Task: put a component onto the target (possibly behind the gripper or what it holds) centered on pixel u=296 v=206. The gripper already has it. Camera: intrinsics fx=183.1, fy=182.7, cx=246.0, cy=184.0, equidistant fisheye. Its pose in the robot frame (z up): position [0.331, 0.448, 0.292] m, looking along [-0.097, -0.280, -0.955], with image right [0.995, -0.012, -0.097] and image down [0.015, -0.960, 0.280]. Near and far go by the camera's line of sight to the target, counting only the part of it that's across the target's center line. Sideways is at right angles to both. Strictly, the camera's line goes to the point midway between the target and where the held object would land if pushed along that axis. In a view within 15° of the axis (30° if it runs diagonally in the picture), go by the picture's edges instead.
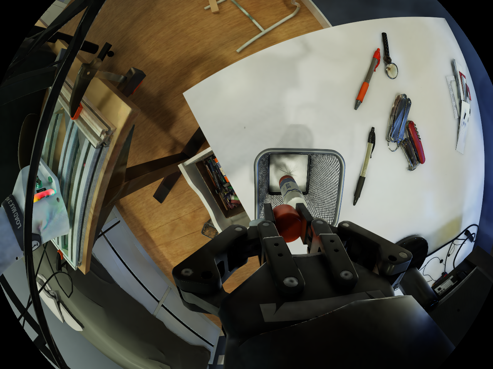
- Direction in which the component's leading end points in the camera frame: [0.03, -0.20, 0.98]
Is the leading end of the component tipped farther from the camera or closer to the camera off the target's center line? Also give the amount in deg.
Farther, 3°
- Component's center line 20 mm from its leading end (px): (287, 226)
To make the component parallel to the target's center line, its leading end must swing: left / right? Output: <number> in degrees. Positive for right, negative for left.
5
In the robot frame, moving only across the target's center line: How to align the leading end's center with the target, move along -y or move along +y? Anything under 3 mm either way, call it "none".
-y
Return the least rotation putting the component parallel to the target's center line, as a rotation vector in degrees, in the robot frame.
[5, -4, 0]
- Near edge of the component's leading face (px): (279, 204)
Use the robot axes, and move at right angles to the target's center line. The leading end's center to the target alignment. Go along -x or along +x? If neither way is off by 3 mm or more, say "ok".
+x
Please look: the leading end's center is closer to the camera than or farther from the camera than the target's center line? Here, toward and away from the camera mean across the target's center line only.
Closer
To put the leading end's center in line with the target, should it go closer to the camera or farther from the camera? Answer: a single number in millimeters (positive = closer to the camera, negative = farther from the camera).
-11.0
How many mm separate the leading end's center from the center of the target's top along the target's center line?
Hard to tell at this size: about 22 to 44 mm. A closer look would settle it.
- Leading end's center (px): (283, 217)
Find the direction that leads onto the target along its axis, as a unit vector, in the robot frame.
[0.00, 0.00, -1.00]
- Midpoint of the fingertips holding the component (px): (283, 213)
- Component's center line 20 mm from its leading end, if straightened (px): (285, 228)
